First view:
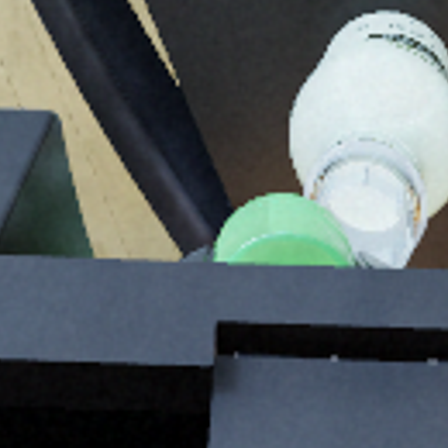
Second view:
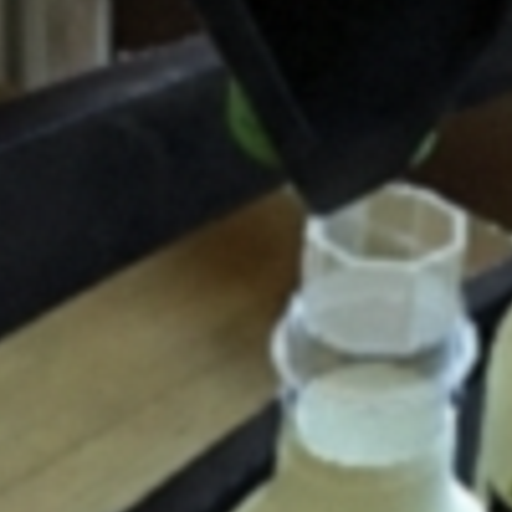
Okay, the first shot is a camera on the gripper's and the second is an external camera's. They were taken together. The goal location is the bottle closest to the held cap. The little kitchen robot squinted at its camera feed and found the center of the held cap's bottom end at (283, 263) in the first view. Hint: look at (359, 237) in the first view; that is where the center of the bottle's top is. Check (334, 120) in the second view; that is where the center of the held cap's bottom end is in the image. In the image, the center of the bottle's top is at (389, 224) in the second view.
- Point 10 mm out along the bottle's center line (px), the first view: (355, 259)
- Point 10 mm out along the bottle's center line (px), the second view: (396, 155)
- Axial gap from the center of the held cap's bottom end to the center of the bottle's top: 9 mm
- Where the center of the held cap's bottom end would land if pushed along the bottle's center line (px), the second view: (329, 178)
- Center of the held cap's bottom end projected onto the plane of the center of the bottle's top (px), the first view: (290, 244)
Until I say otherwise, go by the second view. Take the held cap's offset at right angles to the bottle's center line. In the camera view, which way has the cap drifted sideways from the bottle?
To the left
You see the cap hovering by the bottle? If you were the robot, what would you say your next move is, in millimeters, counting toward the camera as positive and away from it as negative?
+11 mm
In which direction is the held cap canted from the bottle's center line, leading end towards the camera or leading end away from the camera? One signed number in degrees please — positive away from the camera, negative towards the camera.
10
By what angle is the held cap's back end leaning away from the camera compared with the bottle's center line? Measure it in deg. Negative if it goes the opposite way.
-10
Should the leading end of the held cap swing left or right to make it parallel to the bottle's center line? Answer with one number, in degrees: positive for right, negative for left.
4
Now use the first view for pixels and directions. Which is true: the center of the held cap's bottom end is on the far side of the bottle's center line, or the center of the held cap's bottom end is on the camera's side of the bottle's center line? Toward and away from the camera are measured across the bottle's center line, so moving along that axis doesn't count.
Far side
